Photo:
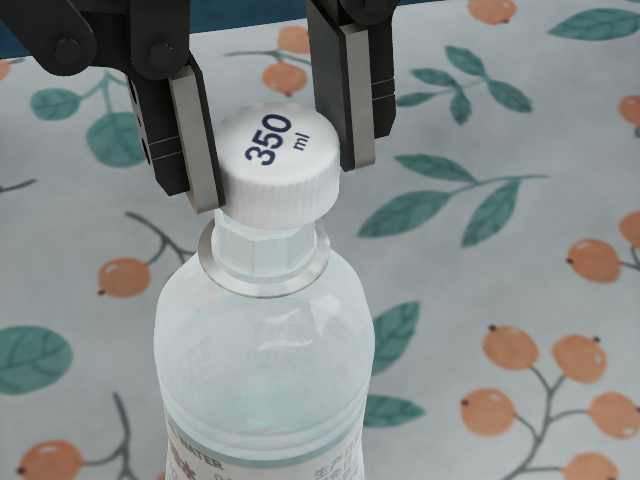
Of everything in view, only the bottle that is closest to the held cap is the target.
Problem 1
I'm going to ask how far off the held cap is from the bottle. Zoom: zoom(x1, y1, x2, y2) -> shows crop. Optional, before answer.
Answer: zoom(190, 90, 380, 280)
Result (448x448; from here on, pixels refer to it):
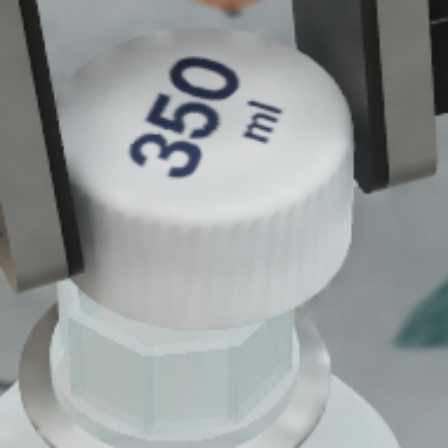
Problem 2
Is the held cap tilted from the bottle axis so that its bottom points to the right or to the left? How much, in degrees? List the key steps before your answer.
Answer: Bottom at (201, 229)
10 mm back along its center line: (200, 151)
If it were straight, that would be at (201, 153)
The difference has a component of 1.2 px to the left
At about 10.36 px/mm, that's 1.2 / 10.36 = 0.1 mm
Its rear end leans asin(0.1 / 10) = 1° that way, so its bottom points to the right
Answer: right, 1°
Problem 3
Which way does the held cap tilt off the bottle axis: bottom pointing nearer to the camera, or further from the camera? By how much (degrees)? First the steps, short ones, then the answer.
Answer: If it were straight, the held cap would be seen about 47° from end-on
It's seen about 48° from end-on
Its rear end leans 48 - 47 = 1° further from the camera, so its bottom points nearer to the camera
Answer: nearer, 1°
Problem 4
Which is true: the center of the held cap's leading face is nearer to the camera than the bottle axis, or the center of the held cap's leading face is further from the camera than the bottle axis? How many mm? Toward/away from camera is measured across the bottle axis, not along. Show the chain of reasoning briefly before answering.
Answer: Bottom at (201, 229), bottle at (174, 271)
Gap along the axis ≈ 6.3 mm
Pushed straight on, it lands at (201, 274)
Its miss has a component of 3.3 px nearer to the camera
Scale that way ≈ 6.95 px/mm
Offset = 3.3 / 6.95 = 0.5 mm
Answer: nearer, 0.5 mm
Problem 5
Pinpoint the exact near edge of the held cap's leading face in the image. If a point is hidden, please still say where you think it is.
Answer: (202, 332)
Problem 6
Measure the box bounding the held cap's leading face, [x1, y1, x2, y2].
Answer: [52, 133, 351, 332]
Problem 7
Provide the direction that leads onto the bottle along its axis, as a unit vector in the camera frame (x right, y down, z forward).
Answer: [-0.02, 0.70, 0.71]
